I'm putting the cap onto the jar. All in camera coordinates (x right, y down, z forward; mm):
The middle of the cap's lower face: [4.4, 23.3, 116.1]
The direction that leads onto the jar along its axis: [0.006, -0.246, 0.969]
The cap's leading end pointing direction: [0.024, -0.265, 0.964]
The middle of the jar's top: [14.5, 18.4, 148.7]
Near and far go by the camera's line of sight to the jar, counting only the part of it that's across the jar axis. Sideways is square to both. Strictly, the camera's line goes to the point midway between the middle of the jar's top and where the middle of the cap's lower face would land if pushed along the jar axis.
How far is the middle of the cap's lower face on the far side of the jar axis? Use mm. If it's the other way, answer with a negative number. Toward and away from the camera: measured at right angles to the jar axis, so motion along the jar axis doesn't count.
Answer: -4.8
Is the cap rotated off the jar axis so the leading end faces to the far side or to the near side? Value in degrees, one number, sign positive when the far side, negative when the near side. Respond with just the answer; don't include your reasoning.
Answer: -1
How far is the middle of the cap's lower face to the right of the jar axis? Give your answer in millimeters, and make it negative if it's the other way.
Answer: -9.2
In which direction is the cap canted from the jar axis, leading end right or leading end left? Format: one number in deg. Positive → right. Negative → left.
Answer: 1
